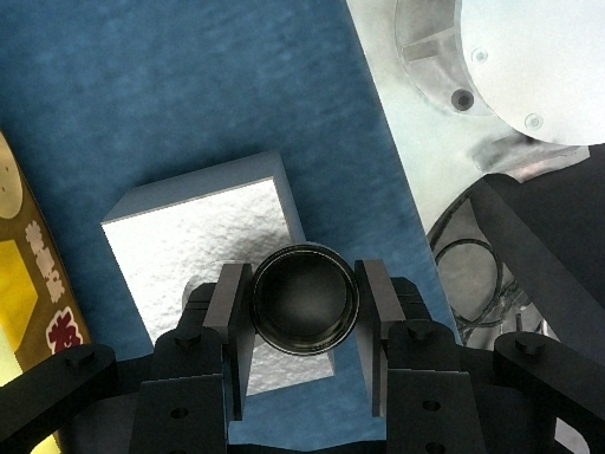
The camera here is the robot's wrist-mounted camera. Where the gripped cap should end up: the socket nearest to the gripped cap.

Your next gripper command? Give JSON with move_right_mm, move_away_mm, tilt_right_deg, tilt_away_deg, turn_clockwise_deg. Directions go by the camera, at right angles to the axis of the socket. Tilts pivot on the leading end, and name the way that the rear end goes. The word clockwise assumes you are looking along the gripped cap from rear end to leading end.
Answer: {"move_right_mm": -18.2, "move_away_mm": 10.0, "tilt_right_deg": 2, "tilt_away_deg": 16, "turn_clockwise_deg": 0}
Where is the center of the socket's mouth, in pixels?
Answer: (233, 306)
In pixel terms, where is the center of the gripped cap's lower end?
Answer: (304, 291)
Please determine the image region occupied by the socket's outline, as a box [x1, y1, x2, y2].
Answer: [181, 259, 285, 351]
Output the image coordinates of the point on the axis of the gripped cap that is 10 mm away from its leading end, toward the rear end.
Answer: (304, 299)
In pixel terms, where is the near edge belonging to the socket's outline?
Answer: (237, 260)
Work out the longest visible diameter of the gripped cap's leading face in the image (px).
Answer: 103
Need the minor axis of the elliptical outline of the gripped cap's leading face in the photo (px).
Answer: 101
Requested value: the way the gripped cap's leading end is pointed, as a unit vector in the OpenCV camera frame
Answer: [0.00, -0.09, 1.00]
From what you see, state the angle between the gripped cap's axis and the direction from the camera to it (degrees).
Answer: 11
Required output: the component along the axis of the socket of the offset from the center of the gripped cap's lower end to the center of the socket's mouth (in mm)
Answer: 6
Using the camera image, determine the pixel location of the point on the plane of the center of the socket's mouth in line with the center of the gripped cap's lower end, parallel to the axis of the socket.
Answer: (304, 281)
